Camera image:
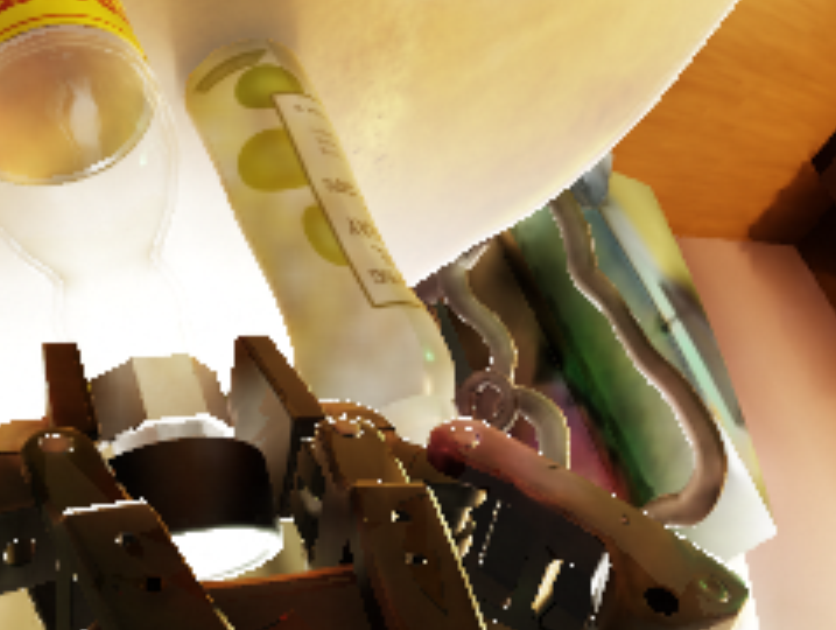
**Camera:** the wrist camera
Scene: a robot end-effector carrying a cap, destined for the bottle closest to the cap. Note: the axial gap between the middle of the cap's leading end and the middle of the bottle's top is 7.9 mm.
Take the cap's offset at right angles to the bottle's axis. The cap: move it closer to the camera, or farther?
Farther
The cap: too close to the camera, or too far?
Too close
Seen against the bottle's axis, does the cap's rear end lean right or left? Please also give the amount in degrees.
left, 5.1°
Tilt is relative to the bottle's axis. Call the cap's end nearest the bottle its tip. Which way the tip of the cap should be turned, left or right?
It should be turned to the left.
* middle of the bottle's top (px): [160, 452]
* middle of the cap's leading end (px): [173, 476]
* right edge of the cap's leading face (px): [266, 457]
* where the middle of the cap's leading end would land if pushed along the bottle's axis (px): [163, 438]
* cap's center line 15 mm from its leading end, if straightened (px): [192, 550]
